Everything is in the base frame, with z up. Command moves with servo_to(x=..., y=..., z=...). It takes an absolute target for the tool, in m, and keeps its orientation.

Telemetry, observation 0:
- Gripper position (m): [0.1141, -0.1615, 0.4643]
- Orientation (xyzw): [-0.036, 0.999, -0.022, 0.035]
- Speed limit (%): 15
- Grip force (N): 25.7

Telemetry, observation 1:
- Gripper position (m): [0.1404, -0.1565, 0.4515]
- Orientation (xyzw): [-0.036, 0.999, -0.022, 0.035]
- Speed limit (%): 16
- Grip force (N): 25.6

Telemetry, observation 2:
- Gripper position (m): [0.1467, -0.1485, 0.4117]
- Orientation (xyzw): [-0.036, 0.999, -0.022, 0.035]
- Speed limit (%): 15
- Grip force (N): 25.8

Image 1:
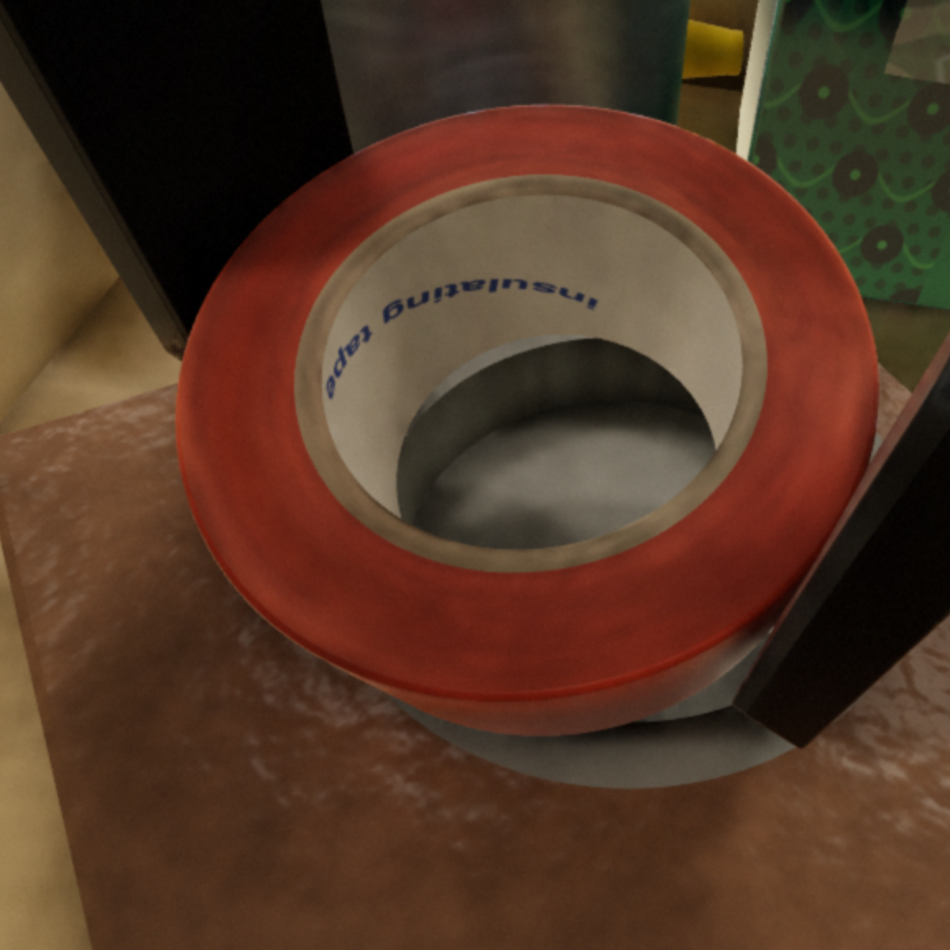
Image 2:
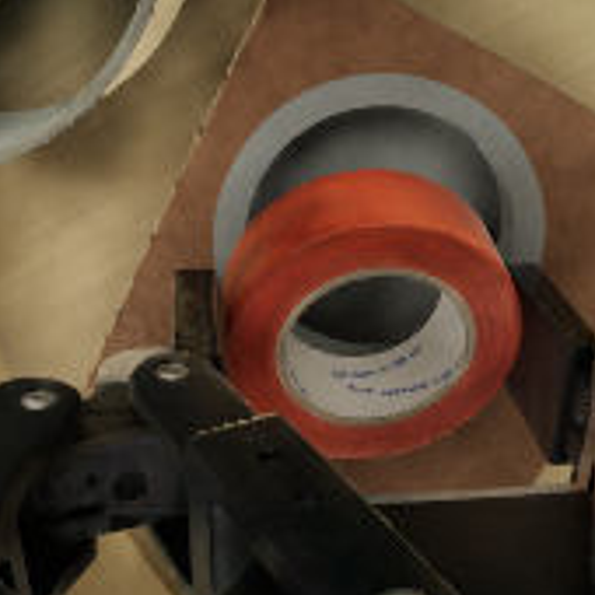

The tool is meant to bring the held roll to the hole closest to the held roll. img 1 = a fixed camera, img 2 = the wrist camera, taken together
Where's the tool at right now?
[0.1467, -0.1485, 0.4117]

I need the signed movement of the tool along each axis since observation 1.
[0.0063, 0.0080, -0.0398]

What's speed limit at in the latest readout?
15%
